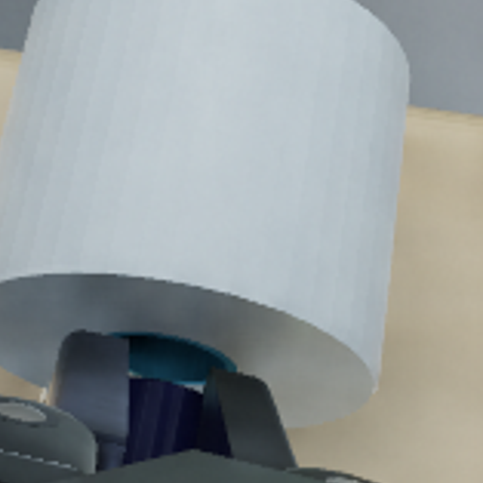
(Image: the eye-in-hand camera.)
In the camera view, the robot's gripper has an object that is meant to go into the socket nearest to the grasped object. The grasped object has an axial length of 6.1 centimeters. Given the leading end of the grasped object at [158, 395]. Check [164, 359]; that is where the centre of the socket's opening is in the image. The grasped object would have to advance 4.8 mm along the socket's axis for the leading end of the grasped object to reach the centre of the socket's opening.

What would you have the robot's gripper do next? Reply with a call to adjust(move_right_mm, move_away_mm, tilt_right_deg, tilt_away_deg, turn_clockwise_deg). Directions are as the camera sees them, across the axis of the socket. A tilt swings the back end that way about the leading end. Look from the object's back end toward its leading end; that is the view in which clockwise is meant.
adjust(0.0, 2.9, 0, -2, 0)
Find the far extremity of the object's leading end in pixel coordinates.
[155, 410]
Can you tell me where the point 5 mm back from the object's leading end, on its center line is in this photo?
[149, 444]
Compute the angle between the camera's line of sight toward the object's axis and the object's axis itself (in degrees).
74°
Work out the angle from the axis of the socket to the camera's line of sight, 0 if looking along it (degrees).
71°
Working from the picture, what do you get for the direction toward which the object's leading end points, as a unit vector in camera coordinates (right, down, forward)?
[0.16, -0.85, 0.50]
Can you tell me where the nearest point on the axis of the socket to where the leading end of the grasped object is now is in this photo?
[156, 404]
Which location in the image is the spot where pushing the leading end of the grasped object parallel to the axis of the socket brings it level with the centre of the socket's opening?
[166, 349]
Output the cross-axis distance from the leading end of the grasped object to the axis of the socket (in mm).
3 mm
